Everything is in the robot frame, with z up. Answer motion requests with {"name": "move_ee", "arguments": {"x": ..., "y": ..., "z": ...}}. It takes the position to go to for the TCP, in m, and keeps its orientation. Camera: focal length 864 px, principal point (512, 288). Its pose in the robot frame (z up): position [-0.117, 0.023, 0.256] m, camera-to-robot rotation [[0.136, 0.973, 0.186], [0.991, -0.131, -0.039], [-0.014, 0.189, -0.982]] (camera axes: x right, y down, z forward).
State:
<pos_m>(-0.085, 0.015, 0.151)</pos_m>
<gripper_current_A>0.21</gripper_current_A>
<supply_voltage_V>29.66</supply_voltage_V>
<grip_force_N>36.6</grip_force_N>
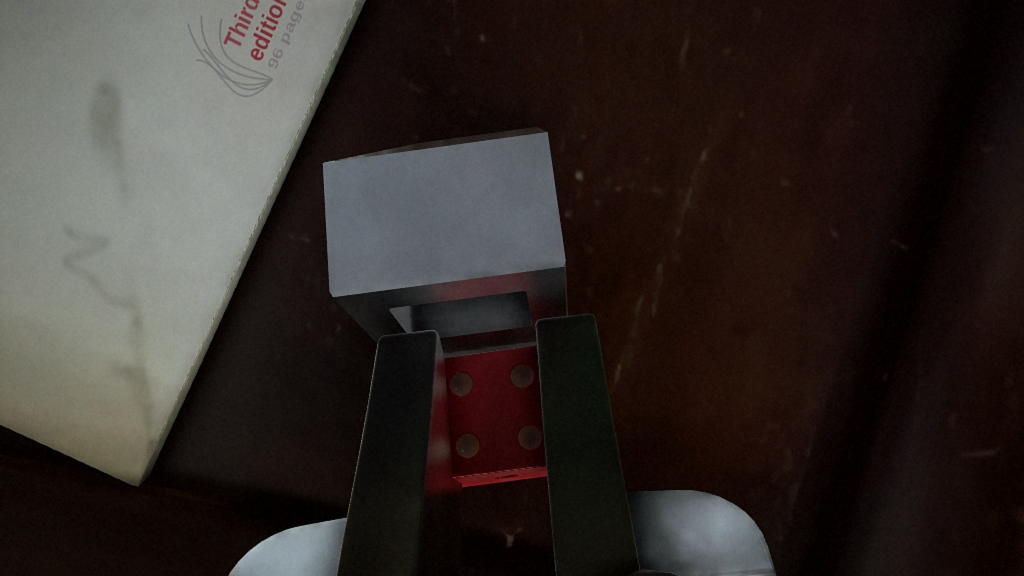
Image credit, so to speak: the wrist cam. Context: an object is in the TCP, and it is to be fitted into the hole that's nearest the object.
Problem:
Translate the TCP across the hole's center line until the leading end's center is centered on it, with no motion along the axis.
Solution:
{"name": "move_ee", "arguments": {"x": -0.089, "y": 0.013, "z": 0.159}}
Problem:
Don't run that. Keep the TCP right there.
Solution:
{"name": "move_ee", "arguments": {"x": -0.085, "y": 0.015, "z": 0.151}}
